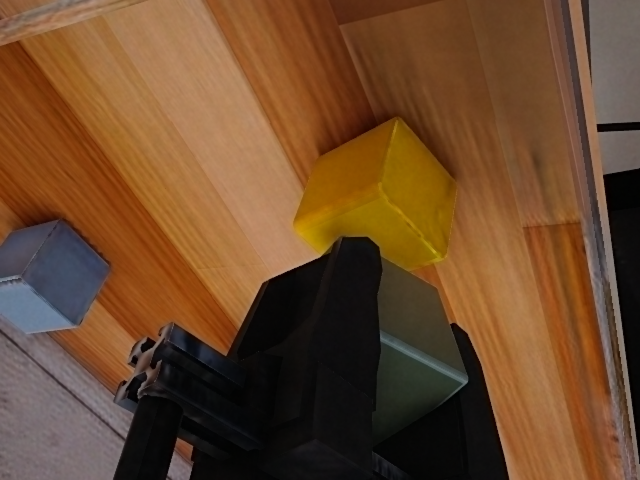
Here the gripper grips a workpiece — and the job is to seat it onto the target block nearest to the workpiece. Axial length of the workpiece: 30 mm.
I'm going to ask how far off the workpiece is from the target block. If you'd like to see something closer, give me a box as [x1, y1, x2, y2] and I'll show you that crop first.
[200, 100, 510, 410]
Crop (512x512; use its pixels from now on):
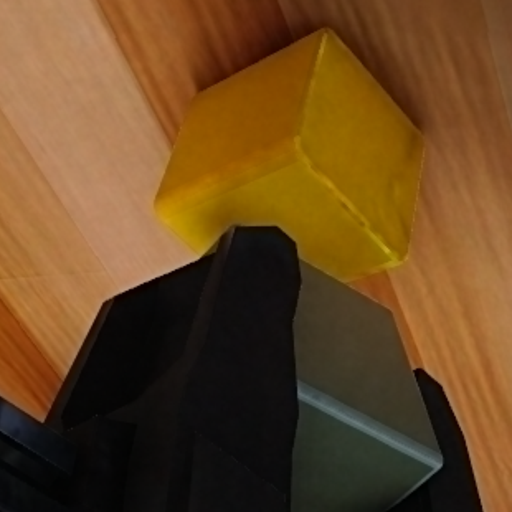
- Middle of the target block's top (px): (276, 240)
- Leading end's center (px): (251, 331)
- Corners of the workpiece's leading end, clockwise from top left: (232, 213), (395, 308), (268, 431), (109, 353)
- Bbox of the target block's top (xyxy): [148, 148, 407, 316]
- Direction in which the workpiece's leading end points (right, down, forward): [-0.07, -0.57, 0.82]
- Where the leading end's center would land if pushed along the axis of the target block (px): (276, 238)
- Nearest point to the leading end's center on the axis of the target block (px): (252, 333)
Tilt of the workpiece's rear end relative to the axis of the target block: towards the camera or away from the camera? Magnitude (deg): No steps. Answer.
16° towards
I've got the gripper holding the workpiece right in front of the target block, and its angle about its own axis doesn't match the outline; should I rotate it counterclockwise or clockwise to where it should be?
Rotate it 13° clockwise.
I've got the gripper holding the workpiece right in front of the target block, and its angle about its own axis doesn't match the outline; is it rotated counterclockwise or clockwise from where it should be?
It's rotated 13° counterclockwise from where it should be.
